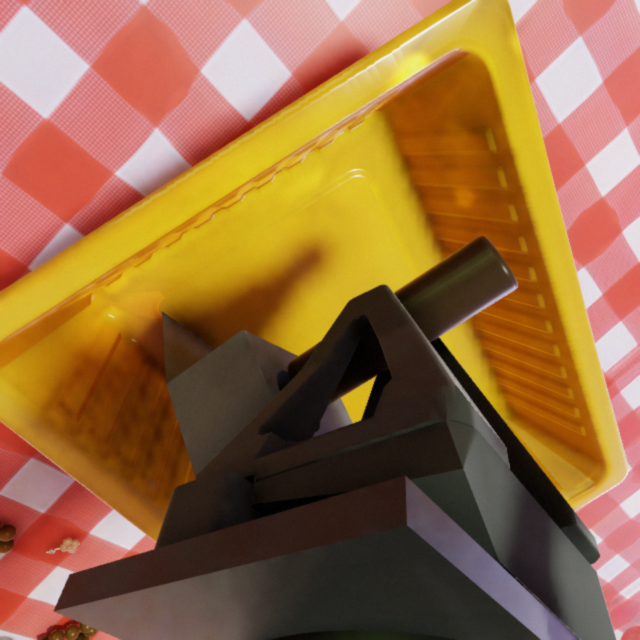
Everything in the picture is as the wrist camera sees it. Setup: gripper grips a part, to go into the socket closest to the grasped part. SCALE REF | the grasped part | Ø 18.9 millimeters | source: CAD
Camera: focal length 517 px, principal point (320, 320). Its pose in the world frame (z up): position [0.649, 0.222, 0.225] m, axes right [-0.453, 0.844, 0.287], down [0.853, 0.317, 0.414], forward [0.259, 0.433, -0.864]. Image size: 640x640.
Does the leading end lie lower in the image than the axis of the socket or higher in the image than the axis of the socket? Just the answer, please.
Higher
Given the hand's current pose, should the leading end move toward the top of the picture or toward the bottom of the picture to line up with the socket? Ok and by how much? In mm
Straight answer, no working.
2.9 mm down
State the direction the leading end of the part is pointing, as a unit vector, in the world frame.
[0.89, -0.39, -0.23]
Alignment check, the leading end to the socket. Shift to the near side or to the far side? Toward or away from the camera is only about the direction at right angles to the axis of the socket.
Near side
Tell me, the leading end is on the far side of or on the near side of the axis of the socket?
Far side
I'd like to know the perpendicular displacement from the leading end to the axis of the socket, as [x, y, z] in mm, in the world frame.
[1.1, 0.7, 3.4]
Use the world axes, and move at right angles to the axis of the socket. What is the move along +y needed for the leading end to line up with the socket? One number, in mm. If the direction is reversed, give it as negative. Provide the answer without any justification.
0.7
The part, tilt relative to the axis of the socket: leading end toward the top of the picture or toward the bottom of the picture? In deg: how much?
1 deg up
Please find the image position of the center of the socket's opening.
(299, 400)
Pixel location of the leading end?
(303, 386)
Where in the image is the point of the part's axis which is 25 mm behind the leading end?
(365, 347)
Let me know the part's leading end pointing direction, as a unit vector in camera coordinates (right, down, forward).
[-0.80, 0.54, 0.27]
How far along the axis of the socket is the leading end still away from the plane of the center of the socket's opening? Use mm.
3.2 mm
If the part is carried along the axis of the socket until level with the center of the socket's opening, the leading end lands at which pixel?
(296, 391)
